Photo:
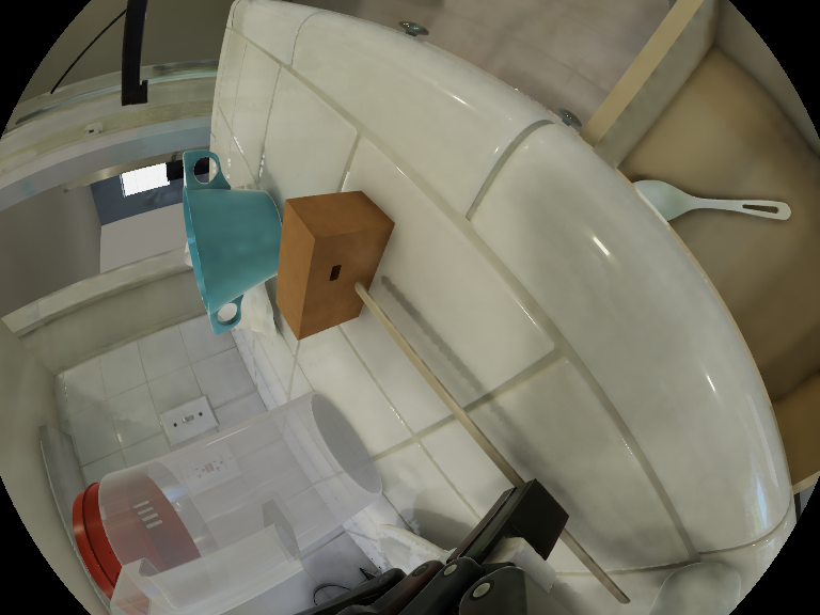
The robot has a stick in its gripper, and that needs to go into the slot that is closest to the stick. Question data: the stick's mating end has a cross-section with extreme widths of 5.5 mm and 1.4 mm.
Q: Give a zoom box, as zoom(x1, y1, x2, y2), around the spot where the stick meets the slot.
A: zoom(300, 240, 410, 350)
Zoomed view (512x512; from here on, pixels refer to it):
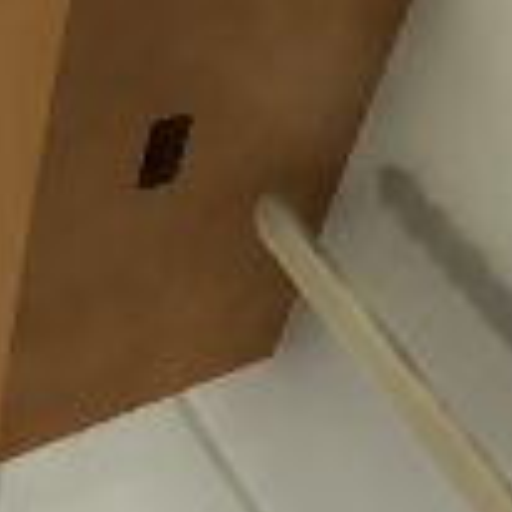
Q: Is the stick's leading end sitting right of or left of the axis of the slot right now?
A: right
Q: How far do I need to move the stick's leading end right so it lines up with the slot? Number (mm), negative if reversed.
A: -3.9
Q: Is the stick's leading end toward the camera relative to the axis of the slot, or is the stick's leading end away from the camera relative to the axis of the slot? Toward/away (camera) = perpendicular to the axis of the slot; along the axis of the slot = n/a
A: away
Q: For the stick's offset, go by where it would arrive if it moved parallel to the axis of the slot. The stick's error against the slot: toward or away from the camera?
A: Away
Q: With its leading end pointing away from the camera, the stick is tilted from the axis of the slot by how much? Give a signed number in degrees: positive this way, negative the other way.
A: 1.0
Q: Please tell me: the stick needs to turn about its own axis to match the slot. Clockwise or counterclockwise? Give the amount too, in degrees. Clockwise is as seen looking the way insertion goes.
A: Hard to tell from this view: probably between 22.0 deg clockwise and 10.0 deg counterclockwise. A closer look or another angle would help.
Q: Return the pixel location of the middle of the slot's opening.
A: (164, 152)
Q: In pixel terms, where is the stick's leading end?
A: (262, 205)
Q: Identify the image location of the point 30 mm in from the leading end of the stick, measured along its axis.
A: (465, 463)
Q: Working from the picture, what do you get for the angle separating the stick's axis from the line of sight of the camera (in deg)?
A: 59.0 deg
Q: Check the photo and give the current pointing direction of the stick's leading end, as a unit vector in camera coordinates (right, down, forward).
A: [-0.60, -0.71, 0.36]
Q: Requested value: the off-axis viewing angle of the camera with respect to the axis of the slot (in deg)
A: 55.9 deg
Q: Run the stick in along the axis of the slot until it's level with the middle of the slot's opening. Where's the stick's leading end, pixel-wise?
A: (243, 180)
